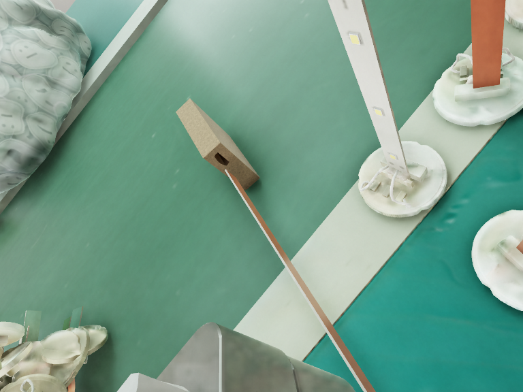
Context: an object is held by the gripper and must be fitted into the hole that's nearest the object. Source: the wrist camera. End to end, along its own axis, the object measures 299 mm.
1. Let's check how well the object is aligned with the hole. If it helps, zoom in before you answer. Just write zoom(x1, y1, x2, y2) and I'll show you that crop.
zoom(180, 120, 280, 220)
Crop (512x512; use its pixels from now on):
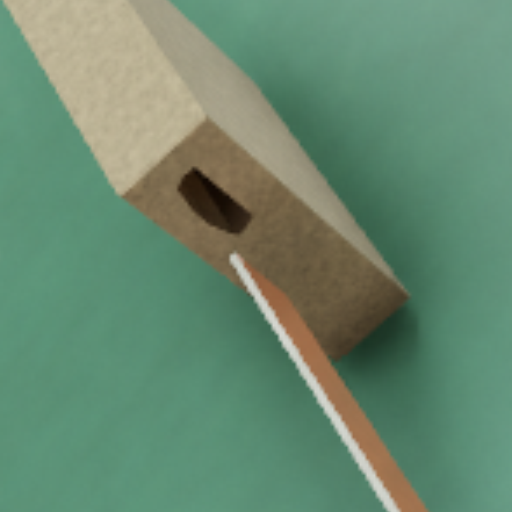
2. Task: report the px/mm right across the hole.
8.5
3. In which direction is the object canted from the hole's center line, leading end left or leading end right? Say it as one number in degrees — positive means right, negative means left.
+1
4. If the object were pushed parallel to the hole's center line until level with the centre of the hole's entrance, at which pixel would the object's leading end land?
x=223, y=222
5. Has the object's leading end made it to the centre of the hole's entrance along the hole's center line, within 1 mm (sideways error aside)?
No
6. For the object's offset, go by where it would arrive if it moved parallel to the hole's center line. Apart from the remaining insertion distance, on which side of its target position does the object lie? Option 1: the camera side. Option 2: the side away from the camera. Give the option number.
2
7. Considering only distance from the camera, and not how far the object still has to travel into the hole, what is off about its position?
It is too far from the camera
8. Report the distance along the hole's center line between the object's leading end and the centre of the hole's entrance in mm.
10.5 mm
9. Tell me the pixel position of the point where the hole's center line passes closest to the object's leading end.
x=248, y=259
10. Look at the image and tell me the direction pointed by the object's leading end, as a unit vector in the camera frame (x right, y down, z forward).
[-0.41, -0.62, 0.67]
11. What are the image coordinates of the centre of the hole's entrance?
x=213, y=205
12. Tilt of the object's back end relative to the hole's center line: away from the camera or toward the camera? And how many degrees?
Toward, 5 degrees
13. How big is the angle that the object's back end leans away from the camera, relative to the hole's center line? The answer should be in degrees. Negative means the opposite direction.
-5
